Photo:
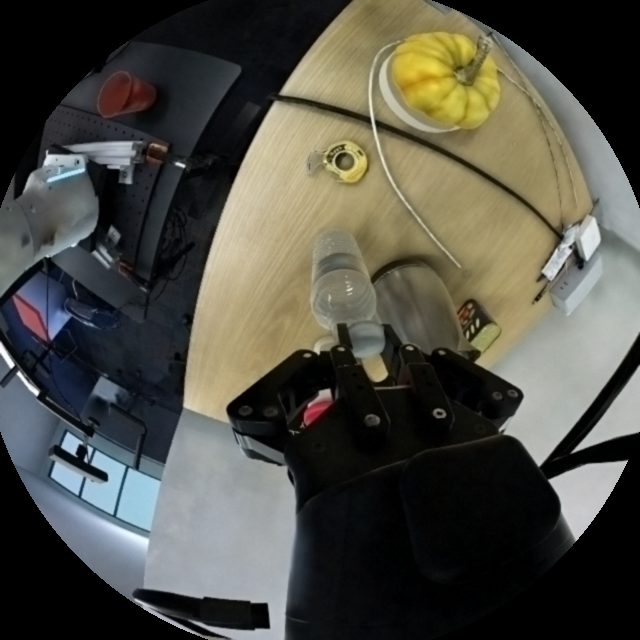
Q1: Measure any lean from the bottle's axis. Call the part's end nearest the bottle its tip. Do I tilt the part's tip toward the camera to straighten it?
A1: No.
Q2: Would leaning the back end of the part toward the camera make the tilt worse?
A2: No
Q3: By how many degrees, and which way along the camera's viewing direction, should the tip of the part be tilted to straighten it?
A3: 8.2° away from the camera
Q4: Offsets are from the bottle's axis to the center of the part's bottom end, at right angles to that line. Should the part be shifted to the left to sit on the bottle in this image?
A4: Yes
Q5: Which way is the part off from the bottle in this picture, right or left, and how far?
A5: Right, 13 mm
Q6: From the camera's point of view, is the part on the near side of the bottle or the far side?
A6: The near side.
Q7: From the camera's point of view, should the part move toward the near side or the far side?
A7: Toward the far side.
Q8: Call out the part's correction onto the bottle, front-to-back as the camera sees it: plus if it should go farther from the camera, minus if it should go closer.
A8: +16 mm
